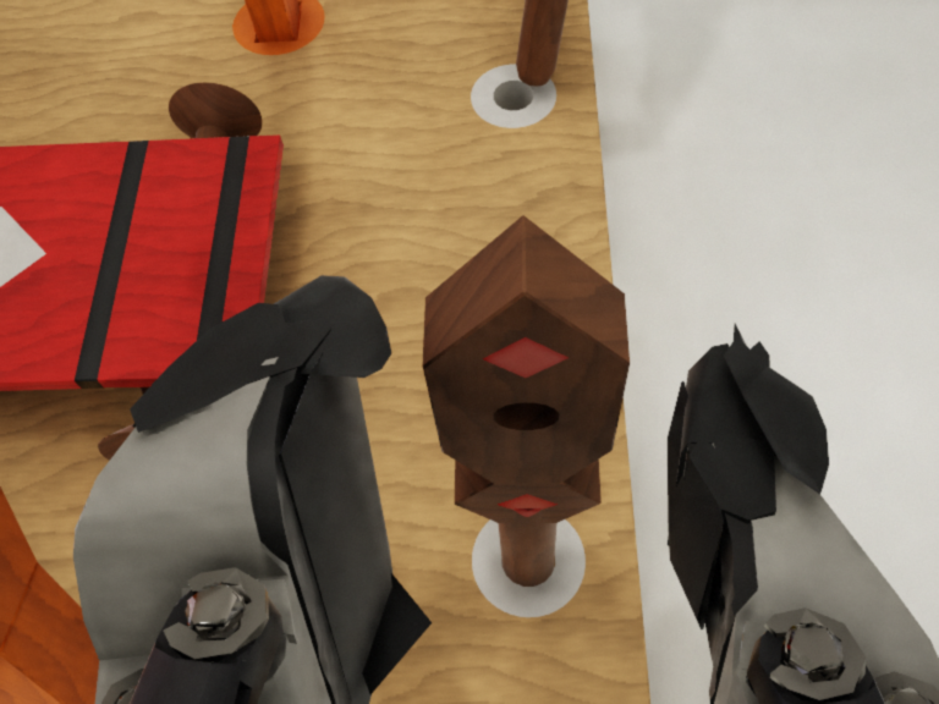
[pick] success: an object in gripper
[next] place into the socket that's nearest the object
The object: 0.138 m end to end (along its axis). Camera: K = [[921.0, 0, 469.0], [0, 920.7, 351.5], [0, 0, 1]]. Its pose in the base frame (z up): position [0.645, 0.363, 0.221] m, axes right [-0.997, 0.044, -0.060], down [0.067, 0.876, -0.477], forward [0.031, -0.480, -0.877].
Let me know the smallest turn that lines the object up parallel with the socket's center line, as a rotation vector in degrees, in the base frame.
[-7, 8, 0]

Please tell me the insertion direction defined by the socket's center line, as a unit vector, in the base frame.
[0.00, 0.00, -1.00]

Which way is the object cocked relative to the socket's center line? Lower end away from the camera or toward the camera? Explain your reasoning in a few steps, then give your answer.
If it were straight, the object would be seen about 45° from end-on
It's seen about 53° from end-on
Its top leans 53 - 45 = 8° away from the camera, so its lower end points toward the camera
So: toward

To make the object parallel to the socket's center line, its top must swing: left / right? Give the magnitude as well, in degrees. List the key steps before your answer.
Lower end at [533, 76]
20 mm back along its center line: [544, 13]
If it were straight, that would be at [534, 19]
The difference has a component of 10.6 px right
At about 3.86 px/mm, that's 10.6 / 3.86 = 2.7 mm
Its top leans asin(2.7 / 20) = 8° that way, so its lower end points left
So: left, 8°

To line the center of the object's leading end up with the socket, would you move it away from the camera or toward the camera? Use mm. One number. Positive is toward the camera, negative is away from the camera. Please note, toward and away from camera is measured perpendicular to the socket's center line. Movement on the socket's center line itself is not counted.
3.3

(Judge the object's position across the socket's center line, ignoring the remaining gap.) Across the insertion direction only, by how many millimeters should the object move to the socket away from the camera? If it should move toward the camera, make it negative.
-3.3 mm

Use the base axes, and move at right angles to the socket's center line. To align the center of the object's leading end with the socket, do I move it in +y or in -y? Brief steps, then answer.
Move right ≈ -5.7 mm, along [-1.00, 0.06, 0.00]
Move away from the camera ≈ -3.3 mm, along [-0.06, -1.00, 0.00]
y: -5.7 × 0.06 + -3.3 × -1.0 = 3.0 mm
So: +y
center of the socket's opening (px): [513, 95]
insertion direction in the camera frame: [0.06, 0.48, 0.88]
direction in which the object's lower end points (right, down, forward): [-0.08, 0.58, 0.81]
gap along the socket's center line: 3.5 mm
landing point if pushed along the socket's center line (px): [533, 86]
